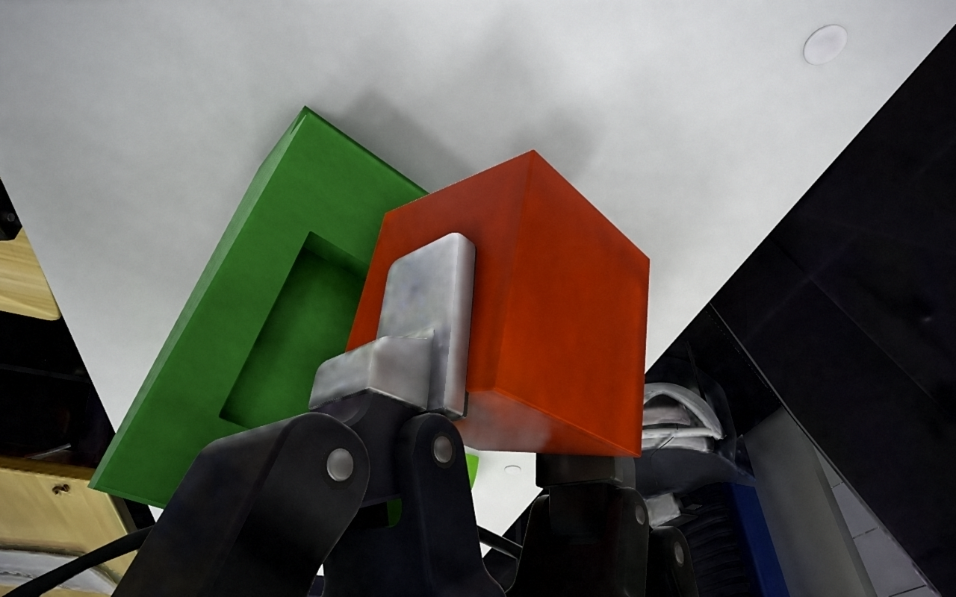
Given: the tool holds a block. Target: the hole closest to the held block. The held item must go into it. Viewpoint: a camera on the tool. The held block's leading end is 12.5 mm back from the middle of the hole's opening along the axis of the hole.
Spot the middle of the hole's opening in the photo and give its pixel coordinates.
(358, 359)

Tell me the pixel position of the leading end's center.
(432, 335)

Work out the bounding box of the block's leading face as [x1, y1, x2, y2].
[330, 212, 505, 450]

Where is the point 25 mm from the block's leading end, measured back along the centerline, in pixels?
(500, 323)

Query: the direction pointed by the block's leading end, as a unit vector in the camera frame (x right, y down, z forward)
[-0.72, 0.17, 0.67]

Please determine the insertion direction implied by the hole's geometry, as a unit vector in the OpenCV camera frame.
[-0.62, 0.24, 0.75]

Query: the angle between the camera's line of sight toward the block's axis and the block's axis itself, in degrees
42

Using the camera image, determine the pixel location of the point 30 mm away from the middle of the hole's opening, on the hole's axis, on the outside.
(416, 339)

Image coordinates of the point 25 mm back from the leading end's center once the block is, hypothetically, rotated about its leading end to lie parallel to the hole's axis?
(490, 316)

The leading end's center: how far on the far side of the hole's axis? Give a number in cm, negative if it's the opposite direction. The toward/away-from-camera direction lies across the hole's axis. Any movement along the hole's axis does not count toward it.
1.73

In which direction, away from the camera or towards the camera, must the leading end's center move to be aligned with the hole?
Towards

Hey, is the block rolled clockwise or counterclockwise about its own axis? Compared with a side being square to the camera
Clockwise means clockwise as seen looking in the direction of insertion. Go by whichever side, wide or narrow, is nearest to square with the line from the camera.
Clockwise

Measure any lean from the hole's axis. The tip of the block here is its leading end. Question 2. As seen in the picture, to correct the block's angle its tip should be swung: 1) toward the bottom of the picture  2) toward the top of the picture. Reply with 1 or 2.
1

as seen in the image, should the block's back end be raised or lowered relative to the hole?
it should be raised.

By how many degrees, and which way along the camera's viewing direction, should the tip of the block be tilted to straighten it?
6° away from the camera

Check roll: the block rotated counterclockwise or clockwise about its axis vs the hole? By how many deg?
6° counterclockwise

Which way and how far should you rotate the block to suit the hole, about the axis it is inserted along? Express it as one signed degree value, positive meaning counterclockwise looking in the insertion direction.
-6°

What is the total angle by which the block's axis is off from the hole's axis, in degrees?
8

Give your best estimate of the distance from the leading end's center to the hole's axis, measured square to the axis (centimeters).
1.73
